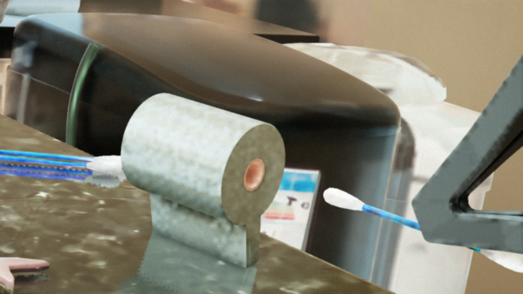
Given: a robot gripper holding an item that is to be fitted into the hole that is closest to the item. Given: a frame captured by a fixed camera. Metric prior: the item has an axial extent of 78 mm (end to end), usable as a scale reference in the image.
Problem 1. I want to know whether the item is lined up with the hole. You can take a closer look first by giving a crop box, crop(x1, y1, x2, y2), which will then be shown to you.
crop(220, 74, 440, 294)
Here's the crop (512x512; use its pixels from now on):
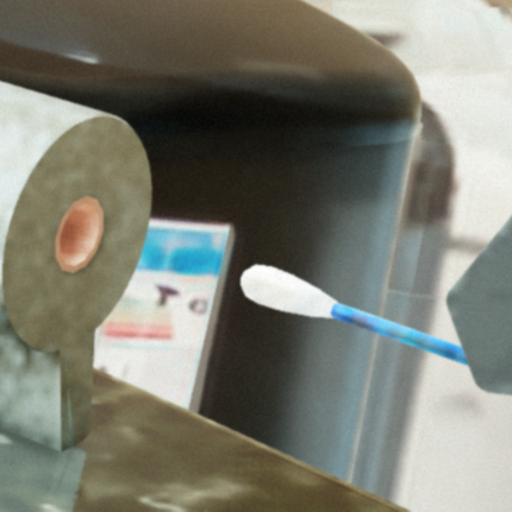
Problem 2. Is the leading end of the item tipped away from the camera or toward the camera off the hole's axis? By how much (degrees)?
Away, 4 degrees
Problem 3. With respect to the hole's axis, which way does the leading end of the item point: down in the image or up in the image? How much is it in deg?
Up, 1 degree
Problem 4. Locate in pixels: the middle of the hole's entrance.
(79, 234)
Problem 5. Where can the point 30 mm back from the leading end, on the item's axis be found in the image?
(414, 337)
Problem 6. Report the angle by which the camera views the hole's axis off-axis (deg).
57 degrees
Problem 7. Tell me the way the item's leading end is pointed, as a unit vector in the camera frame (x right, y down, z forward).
[-0.75, -0.25, 0.61]
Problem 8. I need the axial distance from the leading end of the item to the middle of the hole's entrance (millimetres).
29.7 mm
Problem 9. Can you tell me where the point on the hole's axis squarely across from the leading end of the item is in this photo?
(239, 288)
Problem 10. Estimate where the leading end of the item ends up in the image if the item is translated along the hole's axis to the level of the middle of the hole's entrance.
(84, 224)
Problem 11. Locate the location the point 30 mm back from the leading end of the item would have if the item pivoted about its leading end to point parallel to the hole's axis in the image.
(421, 336)
